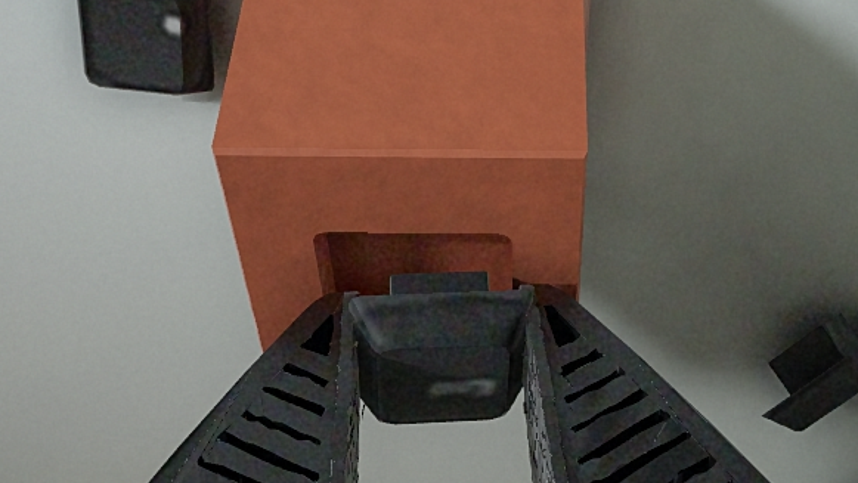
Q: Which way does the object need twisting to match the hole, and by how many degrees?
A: Counterclockwise, 3°
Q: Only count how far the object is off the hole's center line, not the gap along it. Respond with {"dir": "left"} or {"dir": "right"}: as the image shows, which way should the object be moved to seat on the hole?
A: {"dir": "left"}
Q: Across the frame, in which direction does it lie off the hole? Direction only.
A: right
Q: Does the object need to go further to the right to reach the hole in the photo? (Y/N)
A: N
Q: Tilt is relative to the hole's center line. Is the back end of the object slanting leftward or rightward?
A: It slants rightward.
